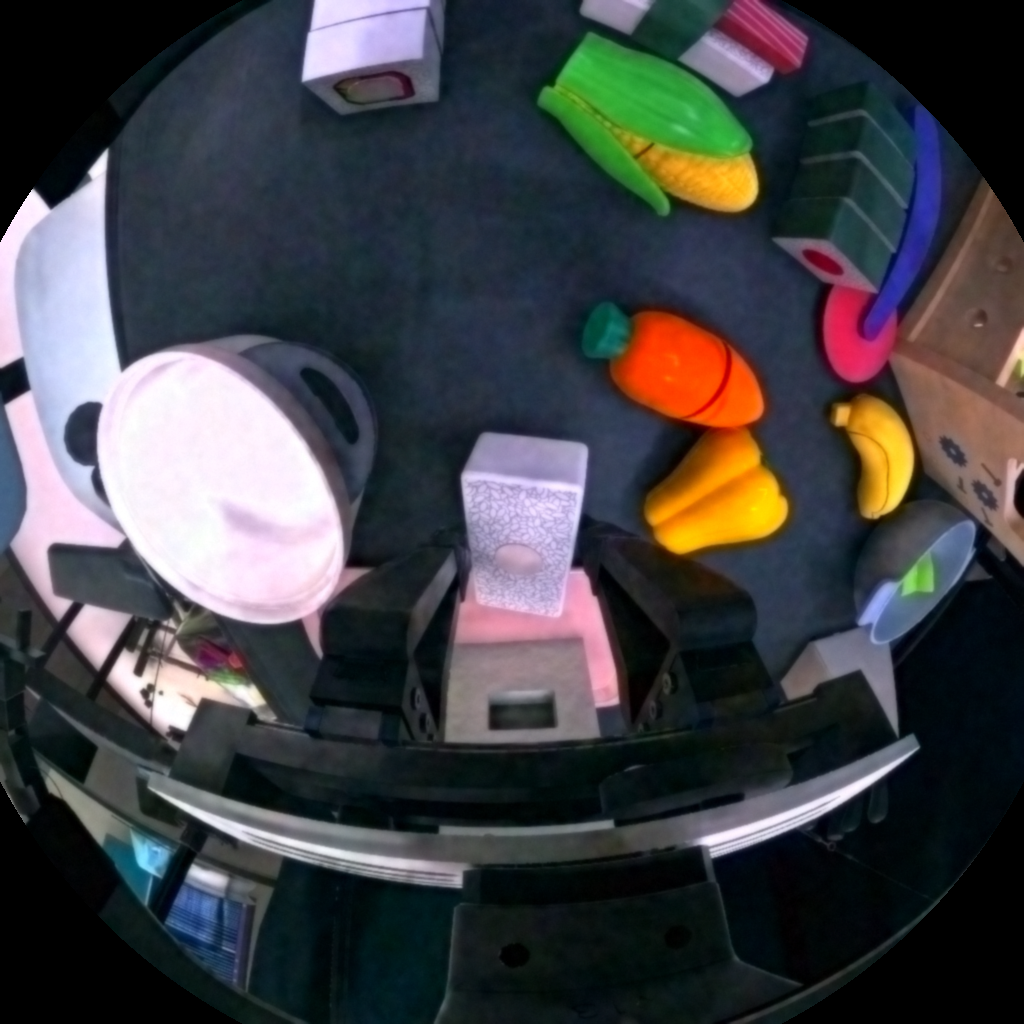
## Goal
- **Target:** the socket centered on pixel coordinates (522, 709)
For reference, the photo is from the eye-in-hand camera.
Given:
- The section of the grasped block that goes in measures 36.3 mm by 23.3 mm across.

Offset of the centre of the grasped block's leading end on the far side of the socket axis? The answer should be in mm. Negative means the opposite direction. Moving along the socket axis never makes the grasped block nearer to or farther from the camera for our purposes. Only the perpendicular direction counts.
18.6
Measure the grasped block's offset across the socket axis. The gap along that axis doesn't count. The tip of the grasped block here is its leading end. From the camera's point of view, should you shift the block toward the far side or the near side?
The near side
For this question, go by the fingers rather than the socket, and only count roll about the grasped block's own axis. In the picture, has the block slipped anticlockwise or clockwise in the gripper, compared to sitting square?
clockwise
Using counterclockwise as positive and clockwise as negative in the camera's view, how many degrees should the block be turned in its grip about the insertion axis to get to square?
+12.6°
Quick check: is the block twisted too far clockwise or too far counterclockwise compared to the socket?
clockwise
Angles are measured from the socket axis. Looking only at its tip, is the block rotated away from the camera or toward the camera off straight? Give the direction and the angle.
Away from the camera, 10.2°
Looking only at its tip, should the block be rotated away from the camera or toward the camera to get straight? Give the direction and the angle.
Toward the camera, 10.2°
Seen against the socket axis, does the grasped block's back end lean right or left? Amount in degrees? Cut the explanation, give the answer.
right, 0.4°
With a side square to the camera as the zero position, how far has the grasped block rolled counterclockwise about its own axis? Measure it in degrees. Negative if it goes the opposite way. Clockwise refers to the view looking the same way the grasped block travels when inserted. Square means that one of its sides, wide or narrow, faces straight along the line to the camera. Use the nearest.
-9.6
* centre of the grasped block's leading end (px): (523, 589)
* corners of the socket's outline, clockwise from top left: (487, 691), (554, 689), (558, 727), (487, 730)
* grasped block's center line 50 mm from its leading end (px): (525, 505)
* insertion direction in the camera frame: [0.01, 0.82, 0.57]
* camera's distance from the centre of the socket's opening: 22.4 cm
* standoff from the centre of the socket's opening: 75.9 mm
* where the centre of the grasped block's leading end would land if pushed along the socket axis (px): (522, 681)
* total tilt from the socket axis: 10.3°
